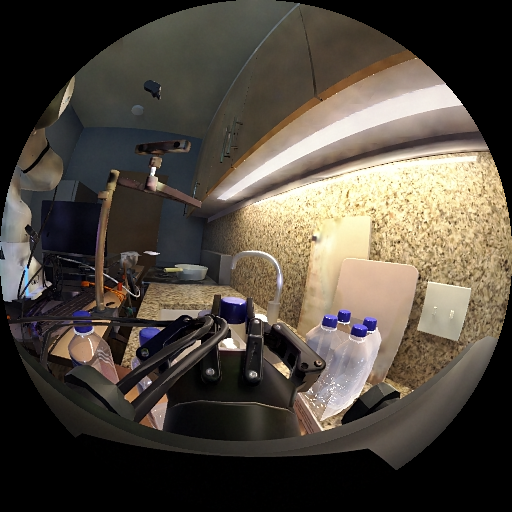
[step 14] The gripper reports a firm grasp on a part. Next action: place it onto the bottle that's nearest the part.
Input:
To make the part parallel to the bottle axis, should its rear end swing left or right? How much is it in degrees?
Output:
0°
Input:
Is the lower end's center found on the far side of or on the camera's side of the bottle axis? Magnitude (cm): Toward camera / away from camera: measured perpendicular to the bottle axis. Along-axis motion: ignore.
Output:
Hard to tell from this view: probably between 1.30 cm to the camera's side and 0.20 cm to the camera's side. A closer look or another angle would help.
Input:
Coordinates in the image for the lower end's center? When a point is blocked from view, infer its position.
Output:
(232, 319)
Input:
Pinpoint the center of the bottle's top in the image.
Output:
(230, 343)
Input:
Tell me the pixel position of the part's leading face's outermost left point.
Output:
(218, 317)
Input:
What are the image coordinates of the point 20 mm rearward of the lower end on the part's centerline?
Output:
(233, 301)
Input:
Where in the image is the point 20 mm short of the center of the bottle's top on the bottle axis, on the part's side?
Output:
(231, 328)
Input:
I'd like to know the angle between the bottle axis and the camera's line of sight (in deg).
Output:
59°
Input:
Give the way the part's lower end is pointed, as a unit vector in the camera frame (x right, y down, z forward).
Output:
[-0.11, 0.99, -0.01]
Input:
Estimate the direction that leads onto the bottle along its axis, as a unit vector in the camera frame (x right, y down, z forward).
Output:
[-0.11, 0.99, 0.03]
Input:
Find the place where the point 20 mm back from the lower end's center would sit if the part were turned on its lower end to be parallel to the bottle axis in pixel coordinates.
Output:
(233, 301)
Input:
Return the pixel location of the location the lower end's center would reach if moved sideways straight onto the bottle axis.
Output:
(232, 315)
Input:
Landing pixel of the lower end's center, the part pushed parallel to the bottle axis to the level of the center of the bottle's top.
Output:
(229, 348)
